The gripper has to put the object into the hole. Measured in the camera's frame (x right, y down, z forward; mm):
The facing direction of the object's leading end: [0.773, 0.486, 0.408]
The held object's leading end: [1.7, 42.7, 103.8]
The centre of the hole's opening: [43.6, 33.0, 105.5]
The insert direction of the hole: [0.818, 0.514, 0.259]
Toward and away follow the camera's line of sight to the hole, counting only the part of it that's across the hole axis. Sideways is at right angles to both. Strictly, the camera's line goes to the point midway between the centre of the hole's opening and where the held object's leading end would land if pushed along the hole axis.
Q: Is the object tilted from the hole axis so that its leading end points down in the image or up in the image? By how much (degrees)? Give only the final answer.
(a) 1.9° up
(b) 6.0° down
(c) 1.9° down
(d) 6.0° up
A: a
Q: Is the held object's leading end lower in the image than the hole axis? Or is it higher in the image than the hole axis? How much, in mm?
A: 28.5 mm lower
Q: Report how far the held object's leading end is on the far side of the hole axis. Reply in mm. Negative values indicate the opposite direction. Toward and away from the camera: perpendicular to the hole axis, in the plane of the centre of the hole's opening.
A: 12.6
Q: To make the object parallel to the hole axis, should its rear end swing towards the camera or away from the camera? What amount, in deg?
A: 8.8° away
